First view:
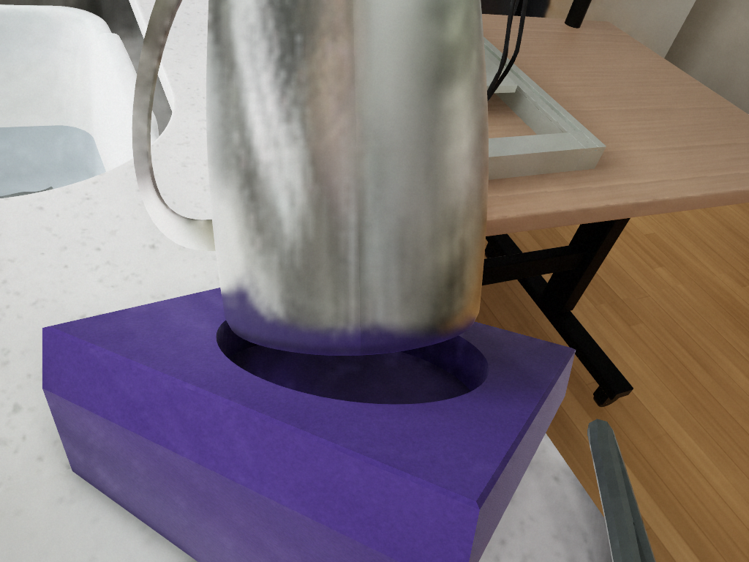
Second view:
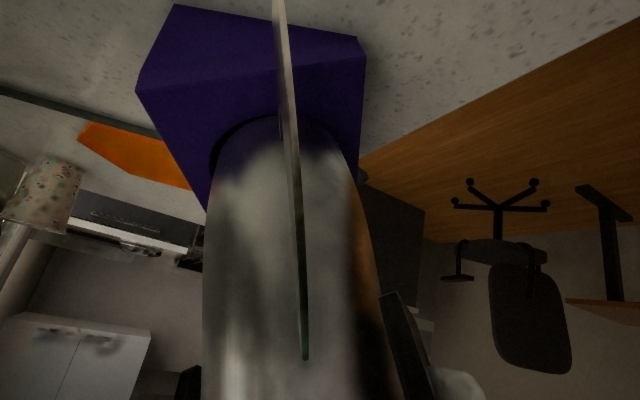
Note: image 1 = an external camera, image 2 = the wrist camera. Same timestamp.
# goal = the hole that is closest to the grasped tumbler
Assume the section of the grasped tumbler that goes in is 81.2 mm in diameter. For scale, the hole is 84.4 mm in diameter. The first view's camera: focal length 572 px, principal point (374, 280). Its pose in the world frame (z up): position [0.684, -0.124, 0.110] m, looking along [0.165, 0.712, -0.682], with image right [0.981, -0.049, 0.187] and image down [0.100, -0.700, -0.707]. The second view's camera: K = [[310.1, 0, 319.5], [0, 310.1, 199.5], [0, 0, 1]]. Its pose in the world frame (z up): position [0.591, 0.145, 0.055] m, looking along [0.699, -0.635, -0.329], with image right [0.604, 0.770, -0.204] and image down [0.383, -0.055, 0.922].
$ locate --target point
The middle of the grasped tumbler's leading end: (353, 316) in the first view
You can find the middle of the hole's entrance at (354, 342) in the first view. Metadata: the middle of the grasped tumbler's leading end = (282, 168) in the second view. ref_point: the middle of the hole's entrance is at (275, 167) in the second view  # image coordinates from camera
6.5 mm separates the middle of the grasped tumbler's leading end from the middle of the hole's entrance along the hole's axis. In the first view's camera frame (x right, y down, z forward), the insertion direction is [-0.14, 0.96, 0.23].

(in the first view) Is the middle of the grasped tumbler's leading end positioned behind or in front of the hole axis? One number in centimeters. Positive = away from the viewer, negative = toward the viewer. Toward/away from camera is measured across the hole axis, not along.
0.6

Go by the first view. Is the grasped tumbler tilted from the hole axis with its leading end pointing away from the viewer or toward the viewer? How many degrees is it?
1 degree toward

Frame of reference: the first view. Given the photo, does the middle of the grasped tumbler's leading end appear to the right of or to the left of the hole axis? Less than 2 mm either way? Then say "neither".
neither
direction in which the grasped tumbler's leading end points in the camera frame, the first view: [0.01, 0.97, 0.22]
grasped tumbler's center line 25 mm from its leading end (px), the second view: (284, 195)
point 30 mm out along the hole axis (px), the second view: (281, 202)
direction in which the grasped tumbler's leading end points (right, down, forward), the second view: [-0.14, -0.69, 0.71]
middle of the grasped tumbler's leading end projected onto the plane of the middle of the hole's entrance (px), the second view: (280, 162)
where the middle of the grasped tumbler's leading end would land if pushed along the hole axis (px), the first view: (350, 335)
